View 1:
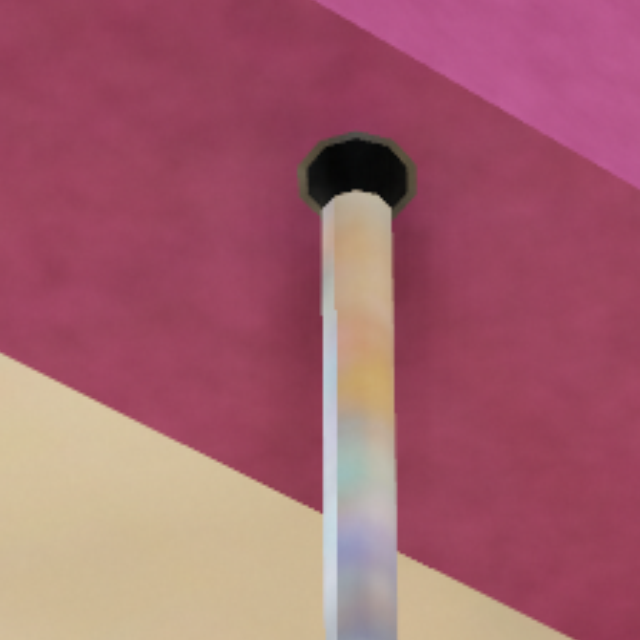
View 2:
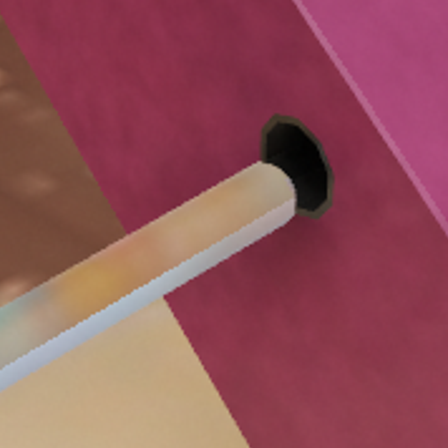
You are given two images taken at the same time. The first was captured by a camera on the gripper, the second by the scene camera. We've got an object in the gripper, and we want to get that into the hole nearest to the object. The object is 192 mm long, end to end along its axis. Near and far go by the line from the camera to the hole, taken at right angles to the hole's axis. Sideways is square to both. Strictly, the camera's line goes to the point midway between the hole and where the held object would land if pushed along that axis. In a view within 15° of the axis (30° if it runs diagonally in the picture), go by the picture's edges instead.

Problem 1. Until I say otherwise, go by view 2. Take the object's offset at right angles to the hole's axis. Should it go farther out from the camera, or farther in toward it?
Farther in toward the camera, 1.1 mm.
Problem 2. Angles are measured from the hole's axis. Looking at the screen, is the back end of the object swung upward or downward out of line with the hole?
downward
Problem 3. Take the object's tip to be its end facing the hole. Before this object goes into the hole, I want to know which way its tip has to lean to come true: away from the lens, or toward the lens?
Away from the lens
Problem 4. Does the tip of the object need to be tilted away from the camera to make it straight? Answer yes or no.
yes
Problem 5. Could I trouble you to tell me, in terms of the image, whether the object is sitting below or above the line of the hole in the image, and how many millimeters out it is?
Below, 1.2 mm
